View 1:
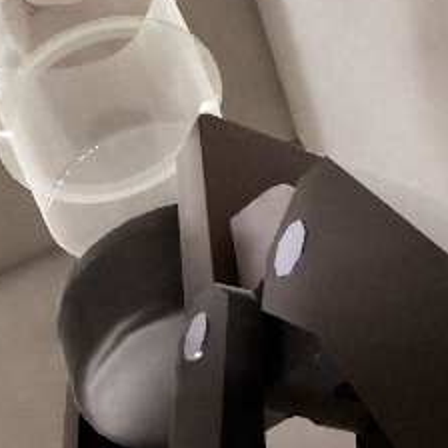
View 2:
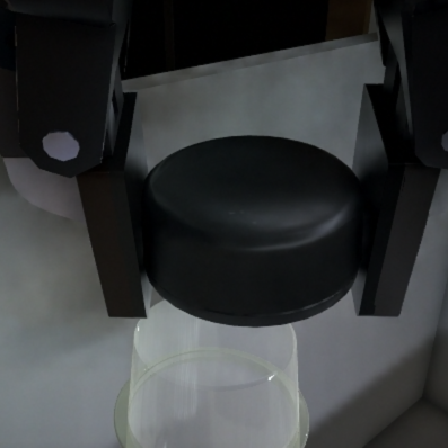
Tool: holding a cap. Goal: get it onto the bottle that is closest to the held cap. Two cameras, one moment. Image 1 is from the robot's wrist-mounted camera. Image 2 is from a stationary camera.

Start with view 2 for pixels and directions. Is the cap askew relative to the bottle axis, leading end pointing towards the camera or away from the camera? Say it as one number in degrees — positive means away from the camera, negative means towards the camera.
7.2
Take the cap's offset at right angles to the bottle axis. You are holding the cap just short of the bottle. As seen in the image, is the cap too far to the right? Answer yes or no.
Yes
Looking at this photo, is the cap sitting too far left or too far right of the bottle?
It's sitting too far right.
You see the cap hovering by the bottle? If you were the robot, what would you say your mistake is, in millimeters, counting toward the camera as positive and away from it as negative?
-6 mm
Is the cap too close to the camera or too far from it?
Too far
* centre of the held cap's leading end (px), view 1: (187, 297)
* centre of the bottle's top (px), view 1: (145, 199)
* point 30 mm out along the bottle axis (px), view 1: (209, 357)
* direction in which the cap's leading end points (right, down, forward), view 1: [-0.20, -0.62, 0.76]
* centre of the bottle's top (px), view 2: (214, 331)
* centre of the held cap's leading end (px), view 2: (248, 254)
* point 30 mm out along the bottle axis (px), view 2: (217, 187)
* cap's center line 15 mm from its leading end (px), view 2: (248, 185)
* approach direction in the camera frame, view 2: [0.01, 0.90, 0.43]
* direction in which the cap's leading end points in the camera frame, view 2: [0.07, 0.84, 0.54]
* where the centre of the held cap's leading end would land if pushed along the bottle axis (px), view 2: (246, 315)
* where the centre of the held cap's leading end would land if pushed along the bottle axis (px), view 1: (160, 230)
